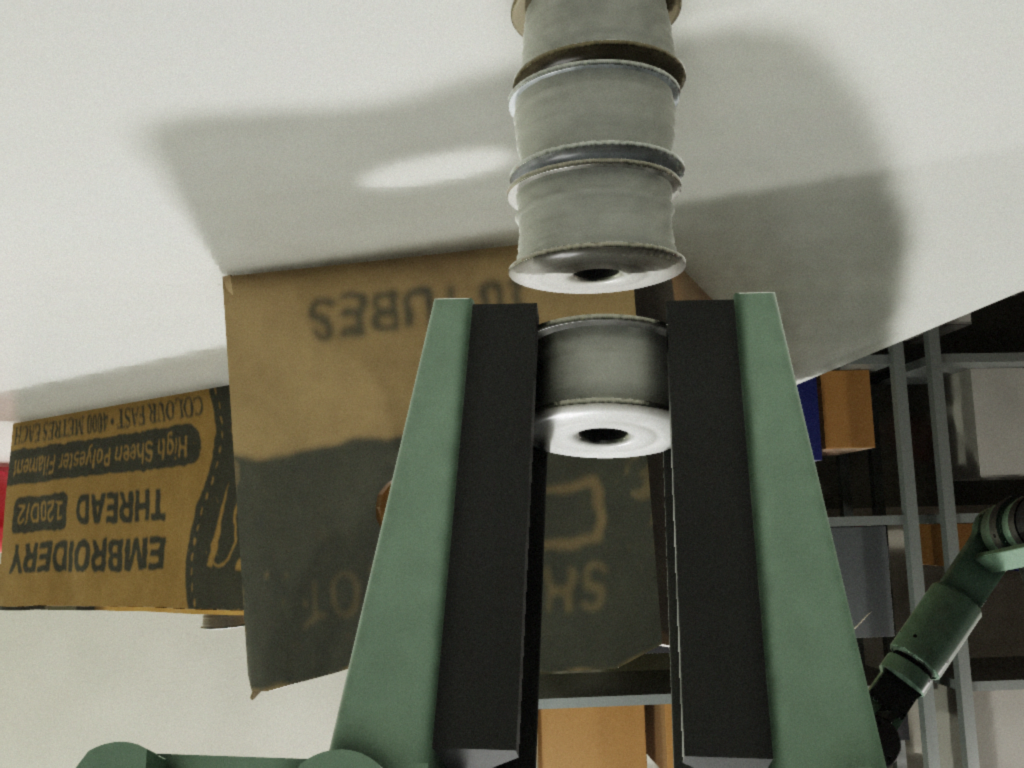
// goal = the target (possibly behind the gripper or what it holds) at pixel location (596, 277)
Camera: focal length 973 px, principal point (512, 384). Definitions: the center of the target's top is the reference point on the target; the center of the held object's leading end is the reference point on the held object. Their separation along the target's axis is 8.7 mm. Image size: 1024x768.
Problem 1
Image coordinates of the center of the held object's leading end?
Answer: (603, 345)

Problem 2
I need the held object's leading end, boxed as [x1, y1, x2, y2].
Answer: [513, 308, 694, 376]

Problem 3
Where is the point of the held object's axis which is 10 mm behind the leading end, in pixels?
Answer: (603, 422)

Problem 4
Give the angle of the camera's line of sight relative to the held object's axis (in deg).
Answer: 68 degrees

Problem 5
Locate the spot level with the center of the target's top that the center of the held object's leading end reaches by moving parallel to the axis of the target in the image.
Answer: (600, 275)

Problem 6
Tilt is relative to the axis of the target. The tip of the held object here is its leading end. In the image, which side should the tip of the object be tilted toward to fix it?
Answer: Left

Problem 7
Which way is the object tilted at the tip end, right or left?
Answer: Right

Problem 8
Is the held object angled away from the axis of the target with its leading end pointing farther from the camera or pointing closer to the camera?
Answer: Farther

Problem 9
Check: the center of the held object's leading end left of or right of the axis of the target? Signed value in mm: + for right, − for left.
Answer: 0.4

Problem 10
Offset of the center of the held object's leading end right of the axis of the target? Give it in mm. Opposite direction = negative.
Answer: 0.4

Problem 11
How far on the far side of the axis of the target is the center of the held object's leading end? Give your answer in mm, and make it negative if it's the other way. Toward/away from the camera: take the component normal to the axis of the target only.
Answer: -0.6
